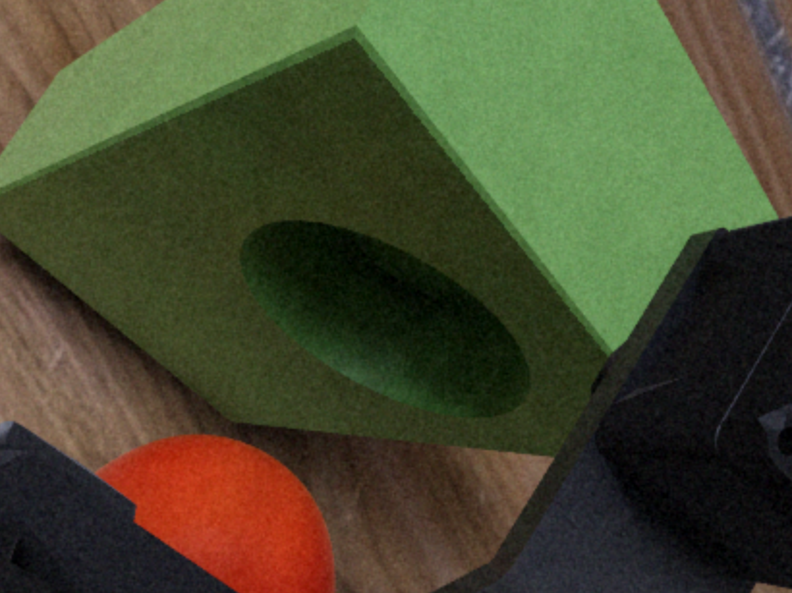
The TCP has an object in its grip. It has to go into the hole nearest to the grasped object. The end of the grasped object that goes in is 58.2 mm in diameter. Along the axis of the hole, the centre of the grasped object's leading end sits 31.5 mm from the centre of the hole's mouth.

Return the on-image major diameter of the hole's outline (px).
323
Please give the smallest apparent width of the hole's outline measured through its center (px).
137
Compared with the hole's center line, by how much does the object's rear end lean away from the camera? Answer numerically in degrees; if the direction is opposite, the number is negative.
1
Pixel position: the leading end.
(263, 456)
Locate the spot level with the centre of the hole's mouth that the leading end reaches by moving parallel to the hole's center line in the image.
(336, 330)
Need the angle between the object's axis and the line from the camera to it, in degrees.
77
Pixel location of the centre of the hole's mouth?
(378, 328)
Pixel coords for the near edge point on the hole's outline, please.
(422, 260)
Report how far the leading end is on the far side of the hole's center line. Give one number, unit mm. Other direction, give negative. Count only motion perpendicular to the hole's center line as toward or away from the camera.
10.9
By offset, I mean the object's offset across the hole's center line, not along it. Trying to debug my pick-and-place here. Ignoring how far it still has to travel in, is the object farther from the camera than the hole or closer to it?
Farther
